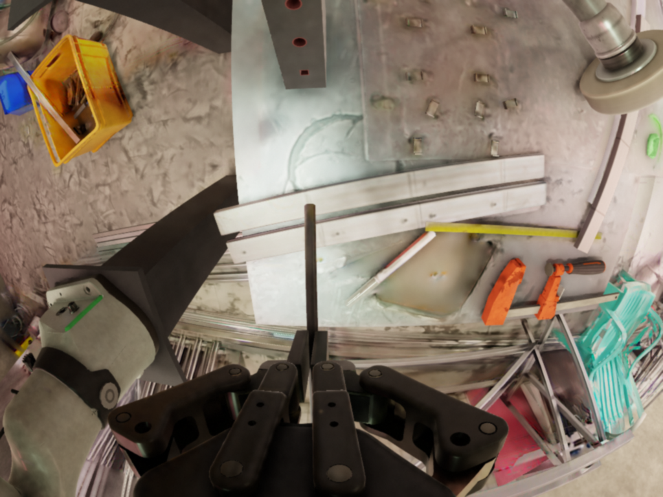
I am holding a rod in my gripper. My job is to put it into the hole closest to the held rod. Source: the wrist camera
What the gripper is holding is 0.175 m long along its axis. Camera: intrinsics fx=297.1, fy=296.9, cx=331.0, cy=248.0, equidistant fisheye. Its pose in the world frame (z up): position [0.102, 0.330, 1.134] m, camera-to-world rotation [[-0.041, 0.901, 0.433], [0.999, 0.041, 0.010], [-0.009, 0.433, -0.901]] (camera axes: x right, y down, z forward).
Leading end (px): x=309, y=204
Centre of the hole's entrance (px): x=299, y=42
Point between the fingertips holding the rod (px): x=313, y=346
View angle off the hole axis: 46°
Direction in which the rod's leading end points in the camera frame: [-0.02, -1.00, 0.05]
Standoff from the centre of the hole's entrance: 112.2 mm
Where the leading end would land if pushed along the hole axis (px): x=312, y=45
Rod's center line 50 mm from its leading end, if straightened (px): x=310, y=298

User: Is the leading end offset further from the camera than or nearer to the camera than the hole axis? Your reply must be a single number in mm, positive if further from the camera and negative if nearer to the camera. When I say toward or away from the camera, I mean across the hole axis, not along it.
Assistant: 2.9

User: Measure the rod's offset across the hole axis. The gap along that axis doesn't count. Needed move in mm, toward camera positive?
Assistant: 2.9 mm

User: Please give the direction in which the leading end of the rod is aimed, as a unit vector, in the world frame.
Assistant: [-0.88, -0.06, -0.47]

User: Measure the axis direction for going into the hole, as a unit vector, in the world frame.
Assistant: [-0.87, -0.05, -0.50]

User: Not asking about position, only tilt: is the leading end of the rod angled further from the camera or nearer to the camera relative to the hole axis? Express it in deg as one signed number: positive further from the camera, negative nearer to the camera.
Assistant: -1

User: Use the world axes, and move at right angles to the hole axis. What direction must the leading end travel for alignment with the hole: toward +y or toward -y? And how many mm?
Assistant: -y, 8.4 mm

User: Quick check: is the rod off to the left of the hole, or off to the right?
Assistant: It's off to the right.

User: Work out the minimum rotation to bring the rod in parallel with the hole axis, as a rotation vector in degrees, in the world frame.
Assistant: [0, -1, -1]
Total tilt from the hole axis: 2°
